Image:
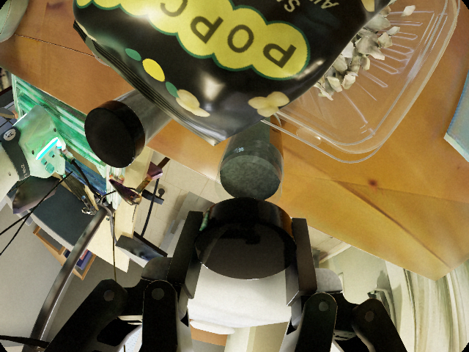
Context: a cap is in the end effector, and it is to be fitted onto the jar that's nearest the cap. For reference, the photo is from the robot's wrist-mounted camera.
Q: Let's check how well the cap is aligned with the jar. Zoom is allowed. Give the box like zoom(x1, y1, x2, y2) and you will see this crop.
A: zoom(160, 110, 340, 290)
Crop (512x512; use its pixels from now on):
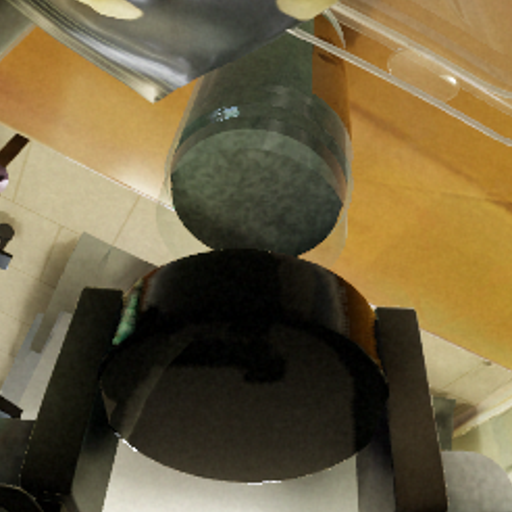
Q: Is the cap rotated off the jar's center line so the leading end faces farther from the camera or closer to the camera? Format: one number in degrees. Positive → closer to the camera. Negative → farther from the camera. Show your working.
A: If it were straight, the cap would be seen about 56° from end-on
It's seen about 49° from end-on
Its back end leans 56 - 49 = 7° closer to the camera, so its leading end points farther from the camera
=> -7
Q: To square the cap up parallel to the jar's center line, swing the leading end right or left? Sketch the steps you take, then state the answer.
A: Leading end at [245, 352]
10 mm back along its center line: [241, 401]
If it were straight, that would be at [236, 404]
The difference has a component of 4.3 px right
At about 6.54 px/mm, that's 4.3 / 6.54 = 0.7 mm
Its back end leans asin(0.7 / 10) = 4° that way, so its leading end points left
=> Right
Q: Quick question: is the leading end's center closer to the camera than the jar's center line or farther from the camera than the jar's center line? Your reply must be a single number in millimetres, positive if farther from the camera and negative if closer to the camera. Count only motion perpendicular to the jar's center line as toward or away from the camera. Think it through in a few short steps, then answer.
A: Leading end at [245, 352], jar at [254, 202]
Gap along the axis ≈ 38.3 mm
Pushed straight on, it lands at [267, 203]
Its miss has a component of 1.0 px closer to the camera
Scale that way ≈ 3.6 px/mm
Offset = 1.0 / 3.6 = 0.3 mm
=> -0.3
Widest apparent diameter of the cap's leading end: 270 px
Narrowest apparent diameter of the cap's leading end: 178 px
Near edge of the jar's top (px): [264, 129]
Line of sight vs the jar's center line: 40 degrees
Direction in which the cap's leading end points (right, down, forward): [0.09, -0.54, 0.84]
